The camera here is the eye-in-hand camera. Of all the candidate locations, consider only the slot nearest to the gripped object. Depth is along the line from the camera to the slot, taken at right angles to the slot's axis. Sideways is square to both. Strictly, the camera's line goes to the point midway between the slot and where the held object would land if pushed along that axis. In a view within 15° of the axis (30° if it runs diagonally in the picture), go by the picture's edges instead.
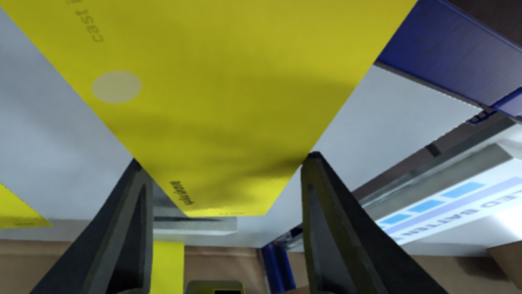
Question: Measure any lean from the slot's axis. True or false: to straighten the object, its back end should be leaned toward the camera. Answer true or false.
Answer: false

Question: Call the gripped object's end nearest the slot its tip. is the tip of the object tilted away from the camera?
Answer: yes

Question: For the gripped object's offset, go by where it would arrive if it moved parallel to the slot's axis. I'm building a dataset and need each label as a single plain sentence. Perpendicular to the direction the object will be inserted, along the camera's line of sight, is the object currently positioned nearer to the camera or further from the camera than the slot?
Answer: It is positioned further from the camera.

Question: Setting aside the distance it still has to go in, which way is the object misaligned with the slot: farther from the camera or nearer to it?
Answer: Farther

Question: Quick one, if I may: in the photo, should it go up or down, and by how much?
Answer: Up, 14 mm

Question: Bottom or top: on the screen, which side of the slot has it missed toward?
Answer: bottom

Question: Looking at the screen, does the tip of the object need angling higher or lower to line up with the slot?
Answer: Higher

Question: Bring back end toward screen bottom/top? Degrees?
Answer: Toward screen bottom, 12°
